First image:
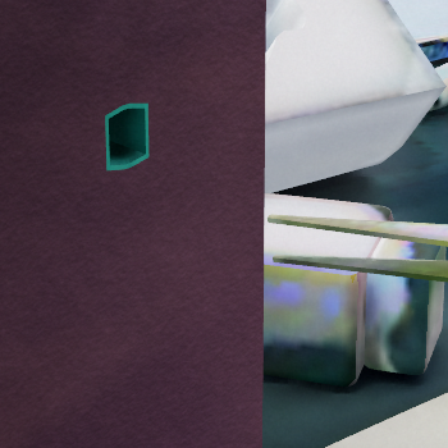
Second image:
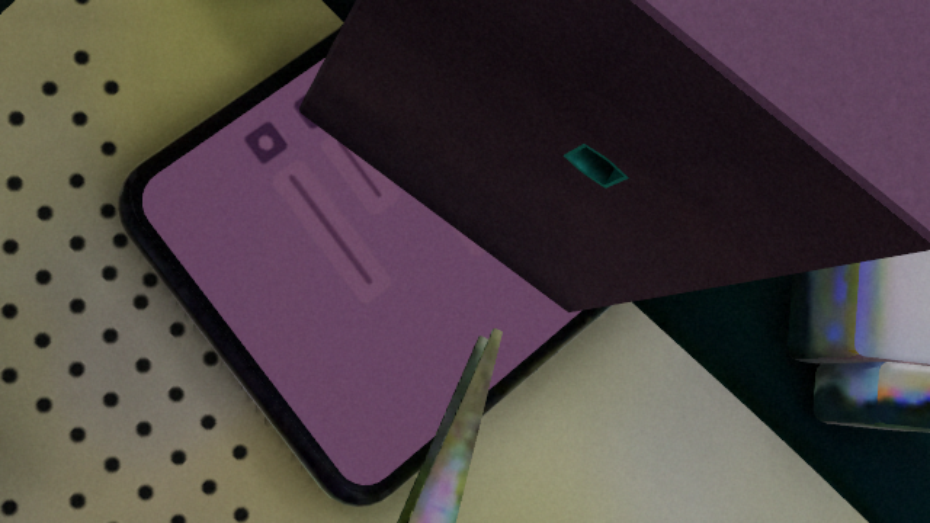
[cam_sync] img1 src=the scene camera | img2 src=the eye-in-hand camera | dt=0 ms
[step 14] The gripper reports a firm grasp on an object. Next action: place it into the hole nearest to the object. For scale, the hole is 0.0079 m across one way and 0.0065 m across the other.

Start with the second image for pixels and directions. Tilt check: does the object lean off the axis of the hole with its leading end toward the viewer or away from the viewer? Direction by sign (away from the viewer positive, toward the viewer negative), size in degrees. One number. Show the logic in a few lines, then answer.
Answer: If it were straight, the object would be seen about 78° from end-on
It's seen about 72° from end-on
Its back end leans 78 - 72 = 6° toward the viewer, so its leading end points away from the viewer
Answer: 6
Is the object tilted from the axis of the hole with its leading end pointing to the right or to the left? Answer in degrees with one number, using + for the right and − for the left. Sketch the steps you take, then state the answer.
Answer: Leading end at [490, 333]
20 mm back along its center line: [443, 472]
If it were straight, that would be at [409, 457]
The difference has a component of 36.4 px to the right
At about 7.64 px/mm, that's 36.4 / 7.64 = 4.8 mm
Its back end leans asin(4.8 / 20) = 14° that way, so its leading end points to the left
Answer: -14
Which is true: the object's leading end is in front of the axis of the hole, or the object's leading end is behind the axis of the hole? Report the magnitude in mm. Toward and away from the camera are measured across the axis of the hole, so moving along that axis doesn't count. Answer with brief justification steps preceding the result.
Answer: The second image: leading end at [490, 333], hole at [595, 166]
The first image: leading end at [271, 238], hole at [127, 136]
Let g be the gap along the axis, d the offset away from the second image's camera, and s the offset to the right in the second image
s ≈ 0.6 mm
In the second image it looks 26.6 mm out along the axis: 0.93 g + 0.37 d = 26.6
In the first image it looks 5.9 mm across the axis (down is positive): 0.75 d - 0.66 s = 5.9
Solving: g = 25.3 mm, d = 8.4 mm
Answer: behind, 8.4 mm
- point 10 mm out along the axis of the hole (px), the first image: [177, 154]
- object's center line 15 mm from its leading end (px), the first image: [373, 246]
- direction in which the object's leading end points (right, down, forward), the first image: [-0.85, -0.04, 0.52]
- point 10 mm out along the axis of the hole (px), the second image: [556, 225]
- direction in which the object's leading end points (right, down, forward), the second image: [0.32, -0.88, 0.35]
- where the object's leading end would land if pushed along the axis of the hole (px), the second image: [586, 187]
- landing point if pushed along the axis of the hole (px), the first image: [141, 186]
